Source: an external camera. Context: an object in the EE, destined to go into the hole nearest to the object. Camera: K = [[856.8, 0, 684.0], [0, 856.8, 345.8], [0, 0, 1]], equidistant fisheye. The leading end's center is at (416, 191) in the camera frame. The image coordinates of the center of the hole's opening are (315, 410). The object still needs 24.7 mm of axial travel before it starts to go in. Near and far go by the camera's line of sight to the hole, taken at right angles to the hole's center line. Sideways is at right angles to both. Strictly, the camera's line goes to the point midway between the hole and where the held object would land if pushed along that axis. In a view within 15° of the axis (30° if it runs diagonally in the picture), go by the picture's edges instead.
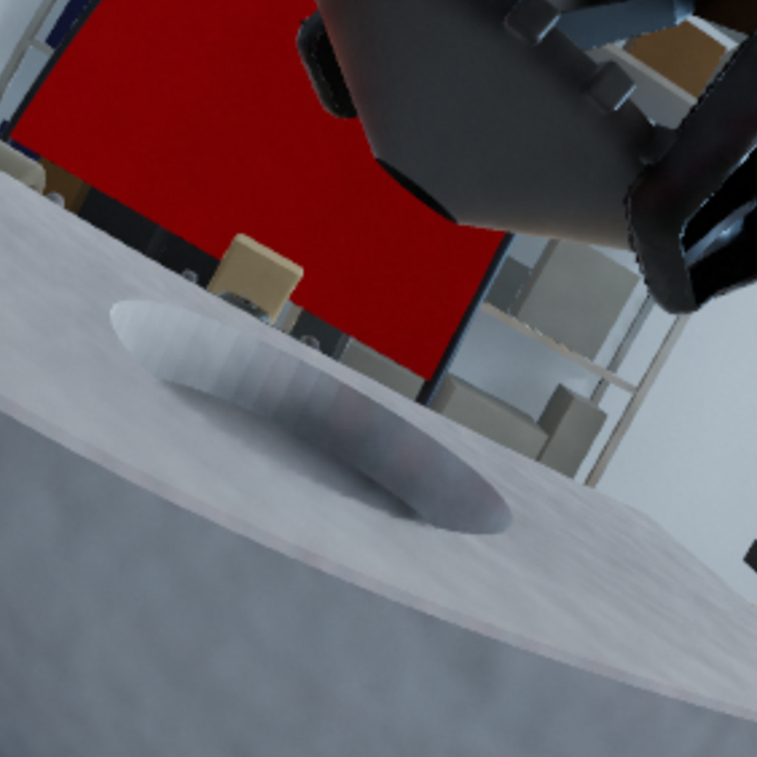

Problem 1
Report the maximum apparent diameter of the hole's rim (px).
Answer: 455
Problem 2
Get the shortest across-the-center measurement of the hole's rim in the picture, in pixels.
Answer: 103
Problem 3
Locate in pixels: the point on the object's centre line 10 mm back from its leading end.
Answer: (476, 117)
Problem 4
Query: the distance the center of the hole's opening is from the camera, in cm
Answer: 9.1 cm
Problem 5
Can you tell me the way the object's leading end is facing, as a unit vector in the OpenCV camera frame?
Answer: [-0.58, 0.80, -0.15]
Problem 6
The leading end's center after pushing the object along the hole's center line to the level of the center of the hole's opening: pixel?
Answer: (302, 400)
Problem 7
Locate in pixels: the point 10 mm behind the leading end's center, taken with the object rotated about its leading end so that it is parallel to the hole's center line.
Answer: (466, 109)
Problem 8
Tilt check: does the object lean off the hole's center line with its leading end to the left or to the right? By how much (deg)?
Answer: 8° left
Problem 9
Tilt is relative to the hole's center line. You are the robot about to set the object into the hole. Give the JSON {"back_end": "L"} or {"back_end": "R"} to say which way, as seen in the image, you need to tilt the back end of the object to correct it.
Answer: {"back_end": "L"}
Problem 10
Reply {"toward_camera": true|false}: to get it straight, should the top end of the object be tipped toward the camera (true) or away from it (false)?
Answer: {"toward_camera": true}
